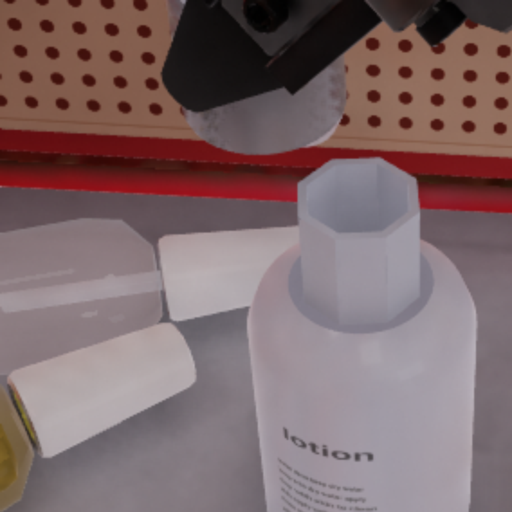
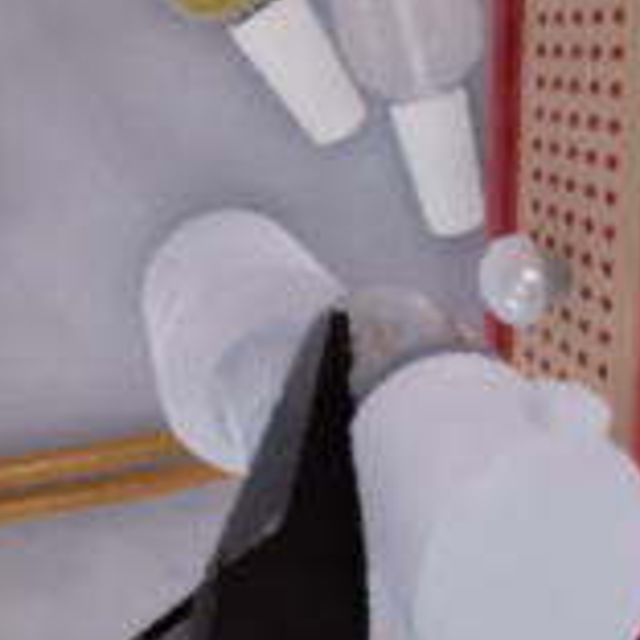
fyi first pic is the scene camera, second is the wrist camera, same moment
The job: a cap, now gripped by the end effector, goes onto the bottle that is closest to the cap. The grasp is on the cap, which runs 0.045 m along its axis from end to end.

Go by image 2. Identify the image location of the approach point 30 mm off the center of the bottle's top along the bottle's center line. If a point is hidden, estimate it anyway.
(373, 563)
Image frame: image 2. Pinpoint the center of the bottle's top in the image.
(307, 440)
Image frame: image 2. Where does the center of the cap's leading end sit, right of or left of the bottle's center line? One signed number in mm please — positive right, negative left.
+5.2
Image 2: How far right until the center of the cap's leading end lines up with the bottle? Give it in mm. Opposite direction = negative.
-5.2
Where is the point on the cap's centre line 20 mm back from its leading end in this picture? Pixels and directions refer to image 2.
(428, 444)
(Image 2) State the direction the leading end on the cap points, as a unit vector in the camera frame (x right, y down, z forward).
[-0.30, -0.08, 0.95]
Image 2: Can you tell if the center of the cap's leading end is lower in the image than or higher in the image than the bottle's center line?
higher
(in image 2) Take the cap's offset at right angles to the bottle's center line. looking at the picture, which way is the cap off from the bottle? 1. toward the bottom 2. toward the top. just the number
2
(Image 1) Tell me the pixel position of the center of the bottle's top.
(358, 197)
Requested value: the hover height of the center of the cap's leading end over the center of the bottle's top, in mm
13.2
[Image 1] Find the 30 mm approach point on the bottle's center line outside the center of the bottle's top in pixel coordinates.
(352, 39)
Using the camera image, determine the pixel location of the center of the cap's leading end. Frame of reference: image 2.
(370, 377)
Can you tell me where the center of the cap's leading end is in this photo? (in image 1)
(265, 105)
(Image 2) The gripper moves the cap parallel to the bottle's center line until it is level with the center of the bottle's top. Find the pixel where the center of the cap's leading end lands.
(341, 342)
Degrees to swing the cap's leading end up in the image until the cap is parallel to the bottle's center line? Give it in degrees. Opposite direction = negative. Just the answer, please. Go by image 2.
+1
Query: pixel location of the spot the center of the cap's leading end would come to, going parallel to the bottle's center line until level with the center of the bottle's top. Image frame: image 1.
(271, 171)
